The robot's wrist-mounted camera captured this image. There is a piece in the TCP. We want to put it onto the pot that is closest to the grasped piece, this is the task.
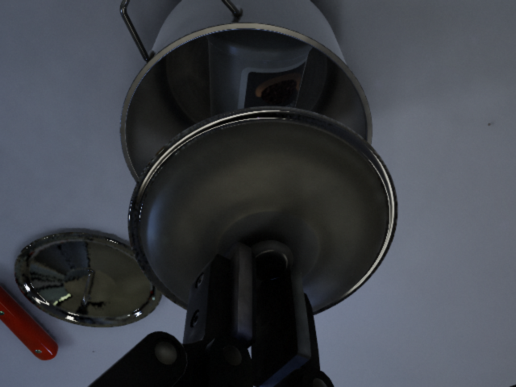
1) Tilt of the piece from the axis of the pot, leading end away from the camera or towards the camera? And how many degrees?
6° away

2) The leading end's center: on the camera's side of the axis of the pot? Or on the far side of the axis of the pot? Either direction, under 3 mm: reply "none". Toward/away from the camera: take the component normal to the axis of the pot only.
far side

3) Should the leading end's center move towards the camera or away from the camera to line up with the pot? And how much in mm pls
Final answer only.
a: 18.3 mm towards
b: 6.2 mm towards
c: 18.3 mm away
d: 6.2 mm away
a

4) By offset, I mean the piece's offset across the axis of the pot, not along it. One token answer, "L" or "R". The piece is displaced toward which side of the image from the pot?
R

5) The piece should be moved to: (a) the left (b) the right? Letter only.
a

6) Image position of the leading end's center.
(264, 232)

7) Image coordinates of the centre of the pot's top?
(246, 148)

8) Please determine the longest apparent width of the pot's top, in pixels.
252

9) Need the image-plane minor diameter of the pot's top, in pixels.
214

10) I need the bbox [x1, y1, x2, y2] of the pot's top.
[120, 22, 371, 237]

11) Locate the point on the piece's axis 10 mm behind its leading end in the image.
(267, 249)

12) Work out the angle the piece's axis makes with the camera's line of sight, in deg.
38

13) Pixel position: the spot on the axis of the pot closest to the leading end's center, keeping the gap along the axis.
(246, 192)

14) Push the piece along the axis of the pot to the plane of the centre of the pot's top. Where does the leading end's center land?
(262, 185)
